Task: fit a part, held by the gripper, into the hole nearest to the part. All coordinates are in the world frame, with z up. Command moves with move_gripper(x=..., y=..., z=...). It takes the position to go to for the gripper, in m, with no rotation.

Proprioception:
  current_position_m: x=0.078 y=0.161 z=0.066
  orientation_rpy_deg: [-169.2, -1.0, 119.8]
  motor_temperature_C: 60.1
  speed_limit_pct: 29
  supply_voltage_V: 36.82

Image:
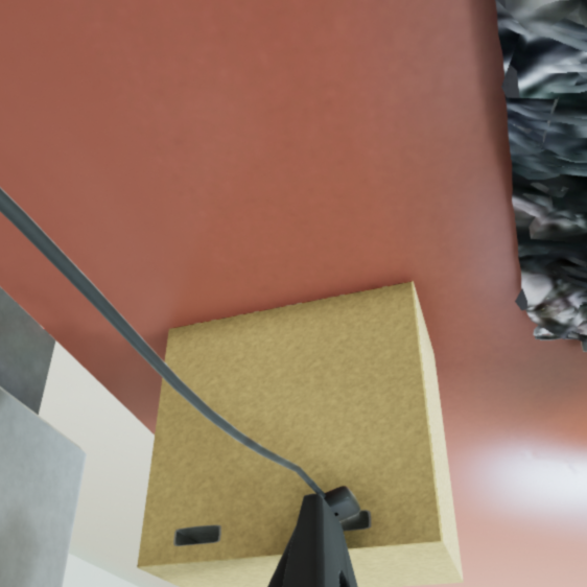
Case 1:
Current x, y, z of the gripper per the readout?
x=0.078 y=0.161 z=0.066
